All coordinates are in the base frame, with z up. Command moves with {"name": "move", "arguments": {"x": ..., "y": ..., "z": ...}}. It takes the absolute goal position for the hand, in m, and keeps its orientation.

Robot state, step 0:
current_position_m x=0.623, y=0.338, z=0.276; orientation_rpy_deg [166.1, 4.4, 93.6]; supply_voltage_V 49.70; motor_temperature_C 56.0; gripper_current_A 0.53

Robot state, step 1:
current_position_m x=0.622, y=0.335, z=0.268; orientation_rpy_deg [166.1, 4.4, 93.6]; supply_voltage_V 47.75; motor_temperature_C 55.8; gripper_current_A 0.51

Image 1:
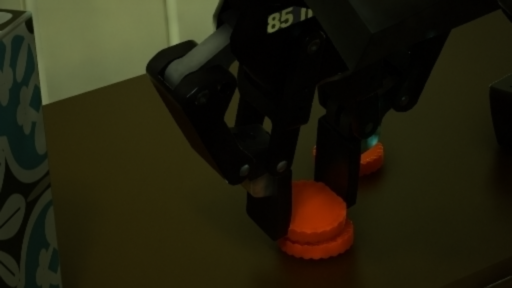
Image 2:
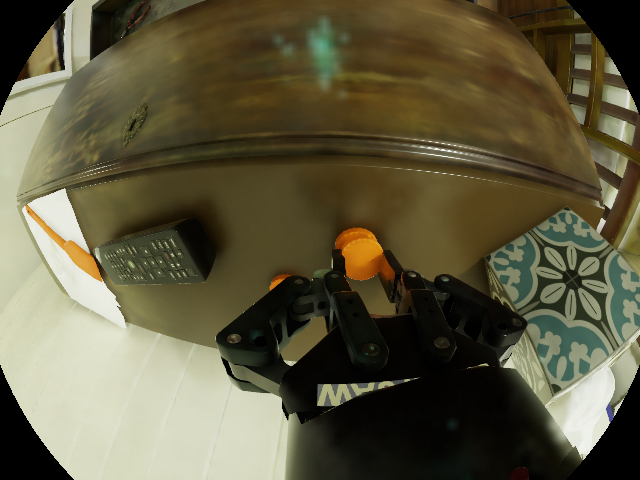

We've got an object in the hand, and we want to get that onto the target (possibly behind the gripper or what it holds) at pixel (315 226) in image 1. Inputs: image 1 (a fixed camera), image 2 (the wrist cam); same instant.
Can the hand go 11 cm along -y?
{"name": "move", "arguments": {"x": 0.622, "y": 0.225, "z": 0.268}}
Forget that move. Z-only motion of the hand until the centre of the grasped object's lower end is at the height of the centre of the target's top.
{"name": "move", "arguments": {"x": 0.622, "y": 0.335, "z": 0.263}}
